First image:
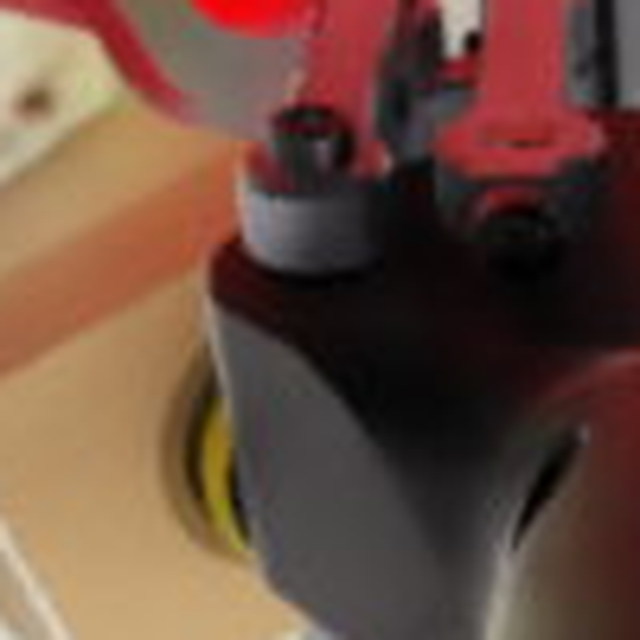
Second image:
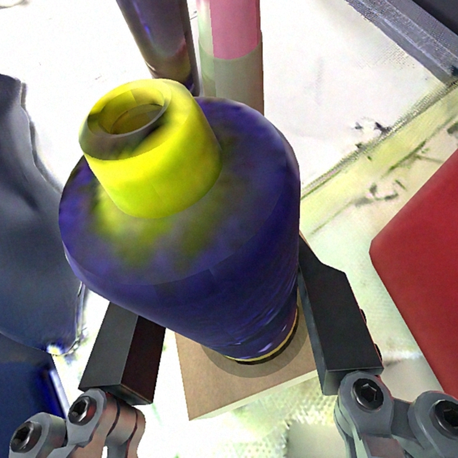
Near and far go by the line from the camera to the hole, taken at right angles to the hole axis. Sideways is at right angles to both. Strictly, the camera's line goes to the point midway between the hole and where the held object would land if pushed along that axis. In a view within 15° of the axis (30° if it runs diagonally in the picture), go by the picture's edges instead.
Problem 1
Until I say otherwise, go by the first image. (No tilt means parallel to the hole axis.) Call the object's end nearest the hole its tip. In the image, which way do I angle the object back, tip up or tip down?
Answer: Tip up
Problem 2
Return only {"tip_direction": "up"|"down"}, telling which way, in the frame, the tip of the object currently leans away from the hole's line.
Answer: {"tip_direction": "down"}
